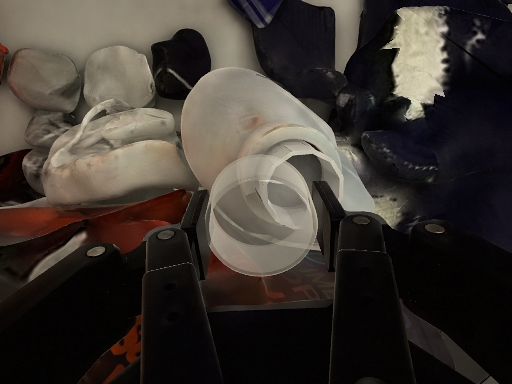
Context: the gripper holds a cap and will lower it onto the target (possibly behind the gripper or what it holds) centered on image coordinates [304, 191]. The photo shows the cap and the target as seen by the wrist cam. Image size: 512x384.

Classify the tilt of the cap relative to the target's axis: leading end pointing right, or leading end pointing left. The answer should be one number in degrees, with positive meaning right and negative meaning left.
5
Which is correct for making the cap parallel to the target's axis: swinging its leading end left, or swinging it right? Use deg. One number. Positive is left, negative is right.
5
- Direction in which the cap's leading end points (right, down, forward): [-0.02, -0.37, 0.93]
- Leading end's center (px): (259, 203)
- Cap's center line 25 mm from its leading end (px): (261, 229)
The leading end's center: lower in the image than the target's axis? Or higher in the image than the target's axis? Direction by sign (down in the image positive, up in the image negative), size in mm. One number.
3.7
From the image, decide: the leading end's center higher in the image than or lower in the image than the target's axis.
Lower
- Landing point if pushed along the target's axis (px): (258, 199)
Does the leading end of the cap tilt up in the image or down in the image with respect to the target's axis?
Up
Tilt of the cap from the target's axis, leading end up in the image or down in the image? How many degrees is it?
Up, 5°
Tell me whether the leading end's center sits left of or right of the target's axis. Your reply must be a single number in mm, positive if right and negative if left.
-21.8
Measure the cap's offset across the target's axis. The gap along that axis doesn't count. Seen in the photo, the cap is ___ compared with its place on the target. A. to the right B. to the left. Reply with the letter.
B
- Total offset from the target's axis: 22.1 mm
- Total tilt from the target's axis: 7°
